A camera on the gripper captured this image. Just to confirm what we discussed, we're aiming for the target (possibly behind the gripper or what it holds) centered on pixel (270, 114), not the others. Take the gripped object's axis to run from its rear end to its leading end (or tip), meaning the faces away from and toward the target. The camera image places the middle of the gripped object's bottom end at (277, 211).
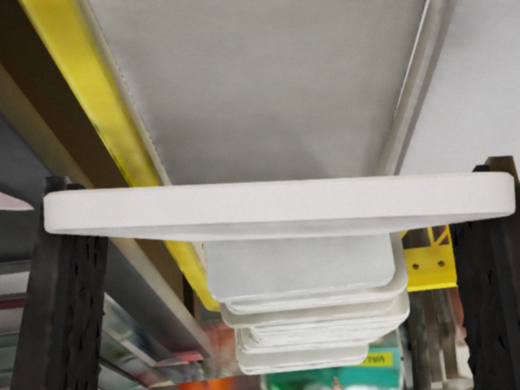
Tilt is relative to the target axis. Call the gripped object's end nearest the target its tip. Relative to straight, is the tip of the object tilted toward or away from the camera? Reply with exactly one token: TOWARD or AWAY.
TOWARD
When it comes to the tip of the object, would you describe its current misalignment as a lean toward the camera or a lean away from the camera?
Toward
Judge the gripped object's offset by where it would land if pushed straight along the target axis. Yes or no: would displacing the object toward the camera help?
Yes
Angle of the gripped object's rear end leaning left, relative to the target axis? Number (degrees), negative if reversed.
4.3
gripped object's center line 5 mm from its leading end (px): (277, 229)
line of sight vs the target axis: 59.3 degrees
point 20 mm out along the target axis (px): (278, 177)
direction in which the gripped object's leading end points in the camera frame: [-0.03, -1.00, 0.05]
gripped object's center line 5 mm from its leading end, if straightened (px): (278, 228)
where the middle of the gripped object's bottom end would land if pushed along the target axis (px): (266, 120)
